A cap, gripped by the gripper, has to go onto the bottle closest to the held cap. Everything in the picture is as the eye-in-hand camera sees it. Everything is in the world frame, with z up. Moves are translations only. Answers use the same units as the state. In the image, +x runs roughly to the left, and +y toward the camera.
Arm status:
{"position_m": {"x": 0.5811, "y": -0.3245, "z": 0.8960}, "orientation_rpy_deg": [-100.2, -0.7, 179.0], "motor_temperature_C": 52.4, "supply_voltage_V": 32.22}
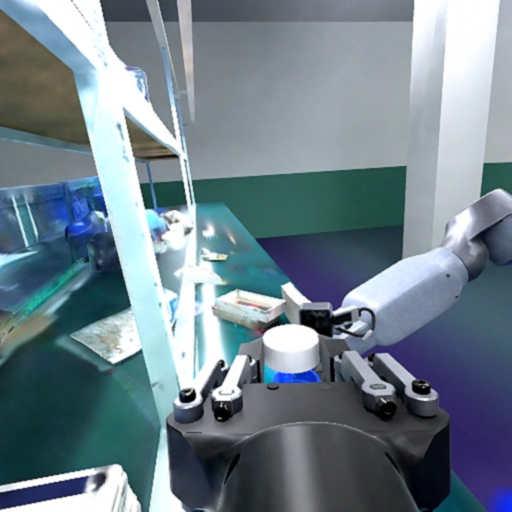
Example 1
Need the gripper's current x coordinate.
0.5811 m
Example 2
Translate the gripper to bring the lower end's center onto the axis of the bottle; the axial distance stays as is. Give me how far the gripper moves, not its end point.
{"x": -0.0027, "y": 0.0023, "z": 0.0000}
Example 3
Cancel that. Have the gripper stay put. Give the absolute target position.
{"x": 0.5811, "y": -0.3245, "z": 0.8960}
